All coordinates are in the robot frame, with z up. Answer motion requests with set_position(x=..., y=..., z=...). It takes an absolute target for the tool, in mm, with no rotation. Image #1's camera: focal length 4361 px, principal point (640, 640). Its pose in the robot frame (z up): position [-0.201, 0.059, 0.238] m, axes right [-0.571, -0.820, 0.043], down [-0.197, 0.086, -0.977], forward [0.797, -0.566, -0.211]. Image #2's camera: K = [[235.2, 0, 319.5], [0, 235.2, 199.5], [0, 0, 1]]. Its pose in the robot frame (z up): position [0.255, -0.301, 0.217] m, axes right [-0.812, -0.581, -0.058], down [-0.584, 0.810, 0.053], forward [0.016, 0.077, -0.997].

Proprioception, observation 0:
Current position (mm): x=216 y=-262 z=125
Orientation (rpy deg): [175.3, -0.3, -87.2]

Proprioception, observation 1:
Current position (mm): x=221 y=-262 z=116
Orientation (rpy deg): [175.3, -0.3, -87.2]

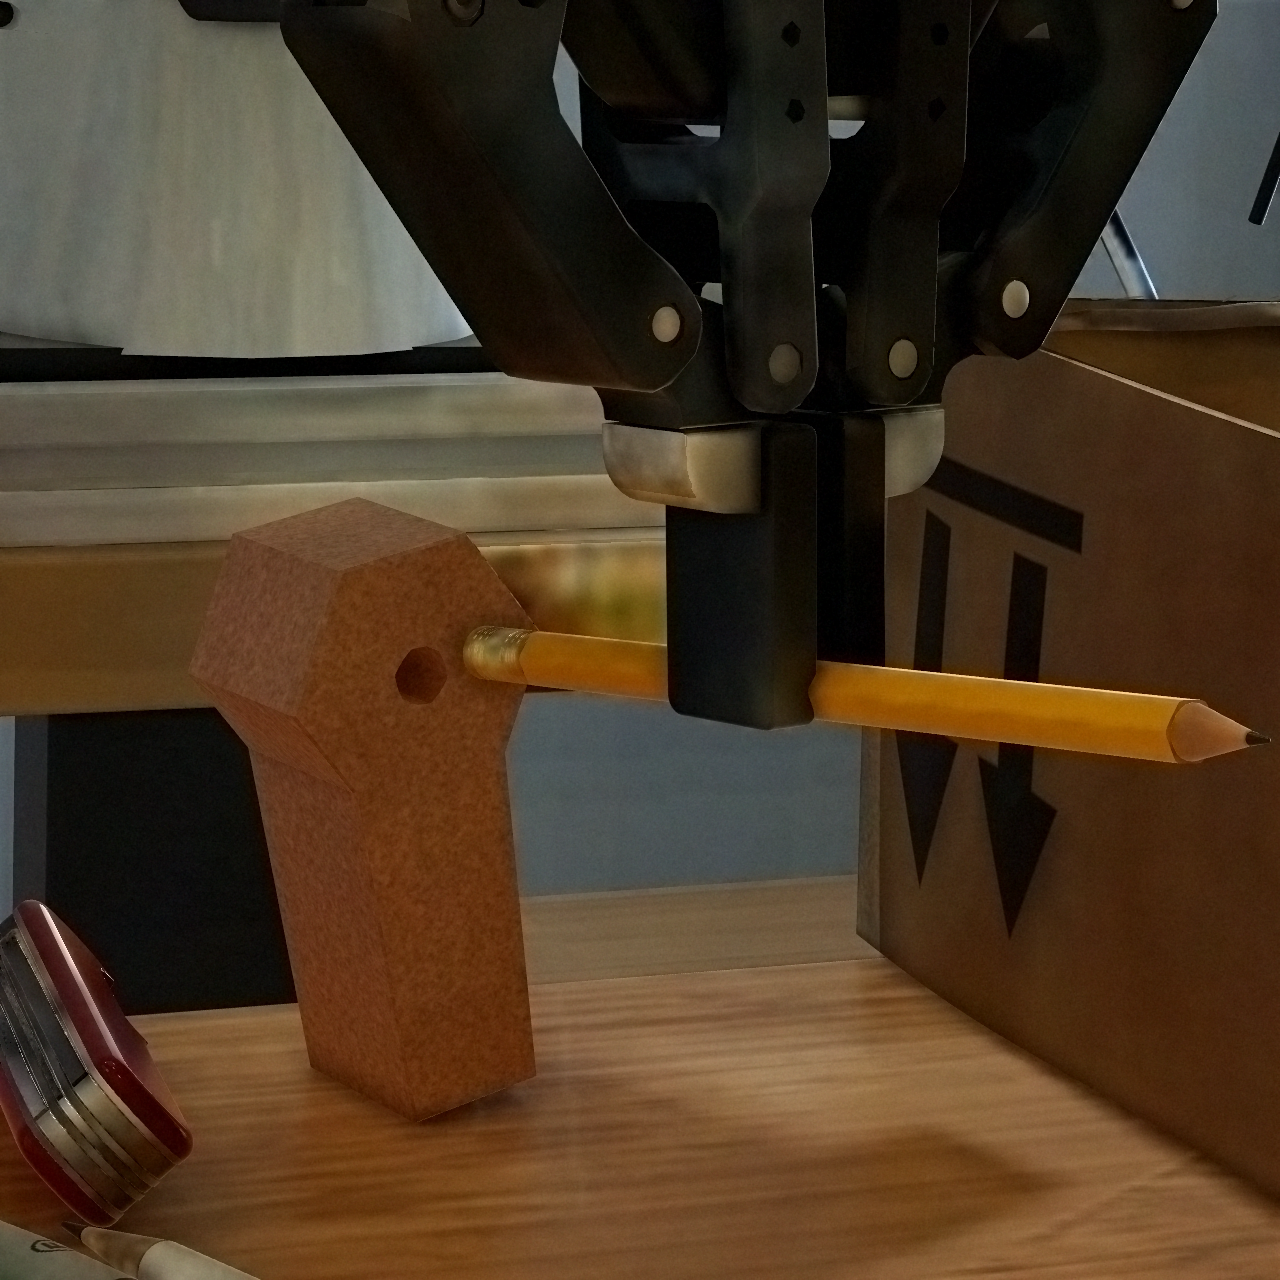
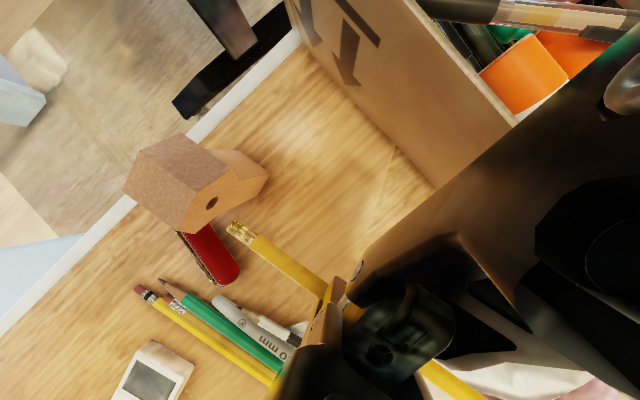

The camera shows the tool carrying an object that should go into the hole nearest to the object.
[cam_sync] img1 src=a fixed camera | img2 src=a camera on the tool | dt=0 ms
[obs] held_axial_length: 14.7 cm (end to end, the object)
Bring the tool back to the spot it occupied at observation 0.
set_position(x=216, y=-262, z=125)
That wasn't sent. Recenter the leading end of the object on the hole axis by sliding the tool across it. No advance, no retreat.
set_position(x=221, y=-262, z=109)
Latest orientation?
[175.3, -0.3, -87.2]
